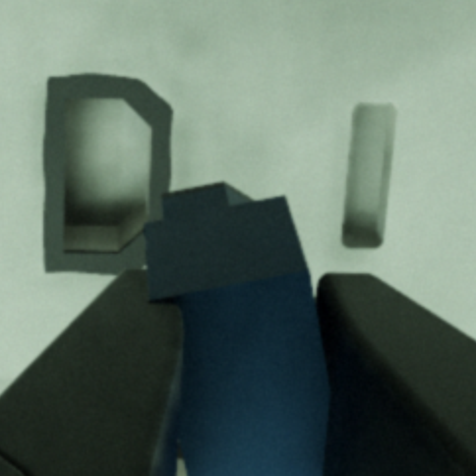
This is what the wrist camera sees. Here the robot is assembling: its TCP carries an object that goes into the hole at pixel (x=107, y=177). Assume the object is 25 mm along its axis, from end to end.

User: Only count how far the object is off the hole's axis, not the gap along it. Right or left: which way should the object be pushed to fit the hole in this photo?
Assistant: It should be pushed to the left.

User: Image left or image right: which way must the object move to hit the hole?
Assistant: Image left
